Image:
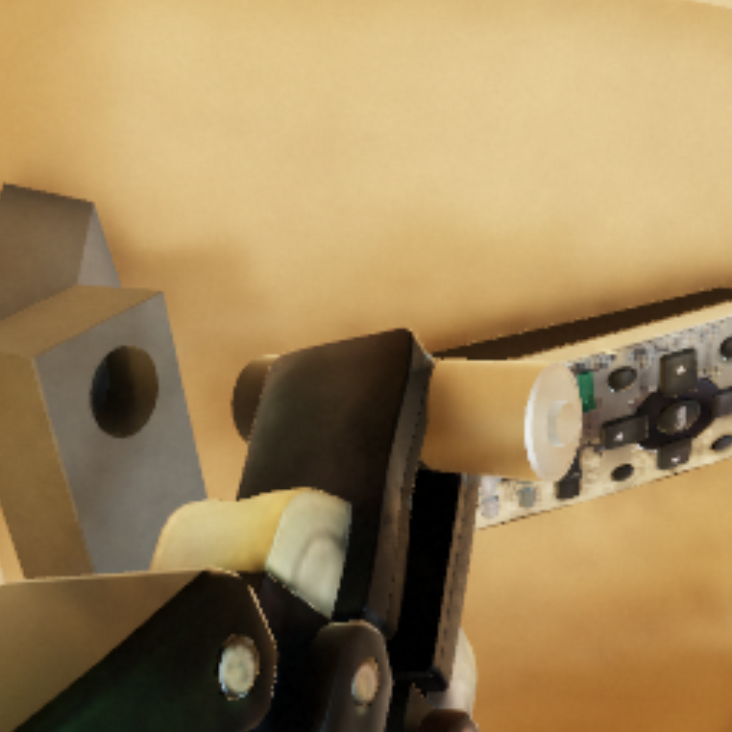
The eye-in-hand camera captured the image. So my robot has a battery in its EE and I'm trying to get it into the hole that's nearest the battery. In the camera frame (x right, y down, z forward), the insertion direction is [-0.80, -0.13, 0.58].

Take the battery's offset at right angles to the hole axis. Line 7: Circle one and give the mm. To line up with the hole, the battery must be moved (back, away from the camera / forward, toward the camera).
Forward, toward the camera, 3 mm
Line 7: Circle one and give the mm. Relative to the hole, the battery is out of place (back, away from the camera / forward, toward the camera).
Back, away from the camera, 3 mm
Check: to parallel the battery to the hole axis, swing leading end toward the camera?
yes
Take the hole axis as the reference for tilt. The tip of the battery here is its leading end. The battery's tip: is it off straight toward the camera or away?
Away, by 8°.
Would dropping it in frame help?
Yes
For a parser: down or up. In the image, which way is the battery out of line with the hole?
up
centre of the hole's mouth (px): x=125, y=391
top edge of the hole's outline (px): x=133, y=345
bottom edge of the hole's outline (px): x=117, y=438
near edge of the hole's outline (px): x=91, y=386
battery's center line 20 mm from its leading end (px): x=371, y=410
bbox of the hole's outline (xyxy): [90, 345, 158, 438]
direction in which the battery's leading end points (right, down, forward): [-0.73, -0.05, 0.68]
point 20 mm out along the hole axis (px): x=218, y=408
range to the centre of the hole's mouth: 15.7 cm
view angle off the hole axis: 44 deg
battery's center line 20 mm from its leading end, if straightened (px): x=380, y=422
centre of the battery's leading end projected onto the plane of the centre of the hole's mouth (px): x=141, y=382
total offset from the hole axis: 4 mm
